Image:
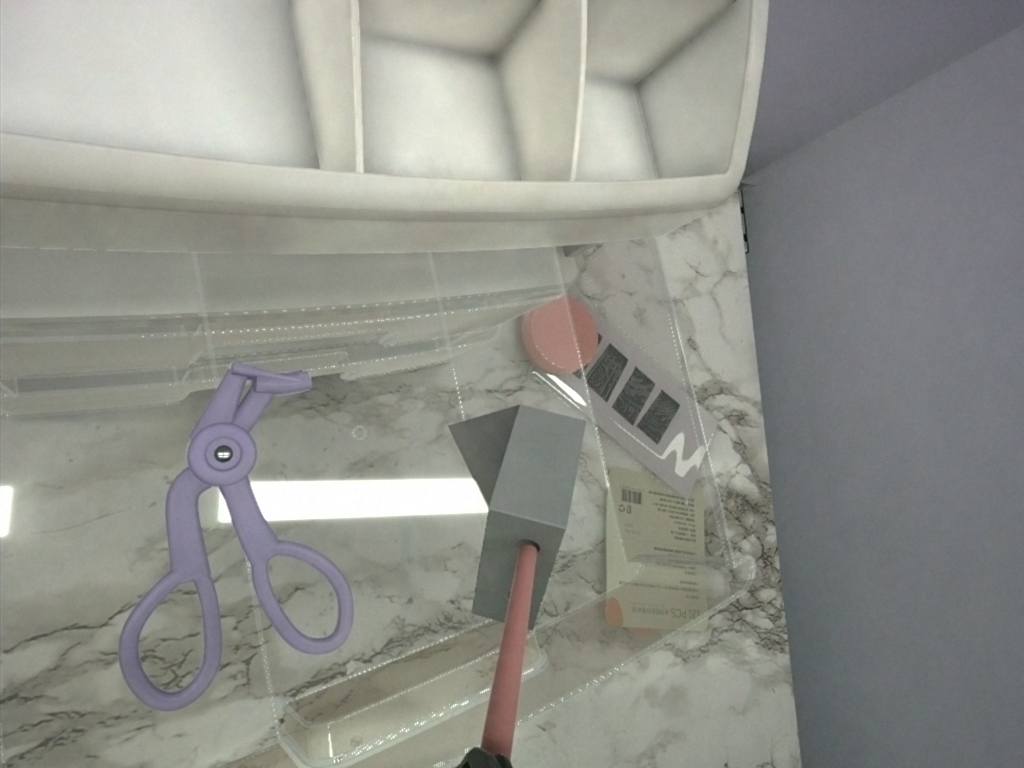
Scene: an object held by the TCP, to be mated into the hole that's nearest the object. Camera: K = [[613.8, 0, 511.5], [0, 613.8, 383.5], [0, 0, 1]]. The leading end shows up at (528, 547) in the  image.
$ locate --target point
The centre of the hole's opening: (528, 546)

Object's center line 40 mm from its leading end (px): (503, 702)
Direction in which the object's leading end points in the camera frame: [0.16, -0.66, 0.73]
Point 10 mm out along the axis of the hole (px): (520, 578)
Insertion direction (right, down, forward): [0.22, -0.65, 0.73]
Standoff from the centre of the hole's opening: 1 mm
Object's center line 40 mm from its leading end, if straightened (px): (493, 700)
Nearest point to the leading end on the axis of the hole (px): (527, 550)
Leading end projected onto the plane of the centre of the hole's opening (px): (529, 543)

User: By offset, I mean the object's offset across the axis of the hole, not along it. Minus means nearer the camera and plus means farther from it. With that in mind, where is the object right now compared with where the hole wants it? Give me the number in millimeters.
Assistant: -2 mm

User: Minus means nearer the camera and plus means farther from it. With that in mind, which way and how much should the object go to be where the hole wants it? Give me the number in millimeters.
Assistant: +2 mm

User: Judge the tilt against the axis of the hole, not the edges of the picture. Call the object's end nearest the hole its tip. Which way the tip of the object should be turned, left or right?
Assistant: It should be turned to the right.

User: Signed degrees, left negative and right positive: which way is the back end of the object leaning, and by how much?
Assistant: +3.3°
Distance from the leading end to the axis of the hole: 2 mm
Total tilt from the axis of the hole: 3.4°
